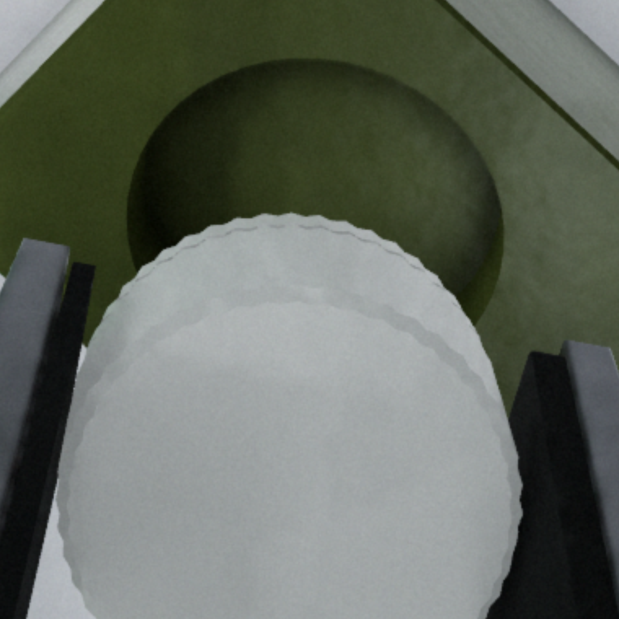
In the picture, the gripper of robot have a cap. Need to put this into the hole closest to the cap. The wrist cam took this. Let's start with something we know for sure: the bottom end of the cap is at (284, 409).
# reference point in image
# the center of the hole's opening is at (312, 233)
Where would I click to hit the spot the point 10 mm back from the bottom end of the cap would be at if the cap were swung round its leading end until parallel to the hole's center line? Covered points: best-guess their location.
(272, 477)

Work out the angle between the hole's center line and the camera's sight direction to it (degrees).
29

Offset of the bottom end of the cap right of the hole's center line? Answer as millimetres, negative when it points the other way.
0

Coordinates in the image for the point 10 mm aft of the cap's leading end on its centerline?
(287, 462)

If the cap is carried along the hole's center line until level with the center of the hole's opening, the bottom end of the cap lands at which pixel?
(316, 233)

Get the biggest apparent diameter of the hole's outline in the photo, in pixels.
380

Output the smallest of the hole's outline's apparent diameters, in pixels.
334

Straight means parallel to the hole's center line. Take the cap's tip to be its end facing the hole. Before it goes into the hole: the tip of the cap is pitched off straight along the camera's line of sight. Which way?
Away from the lens

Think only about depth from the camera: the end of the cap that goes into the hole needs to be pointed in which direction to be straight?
Toward the camera

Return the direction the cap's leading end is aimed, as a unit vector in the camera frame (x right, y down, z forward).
[0.01, -0.16, 0.99]

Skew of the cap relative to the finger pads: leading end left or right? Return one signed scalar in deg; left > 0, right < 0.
0
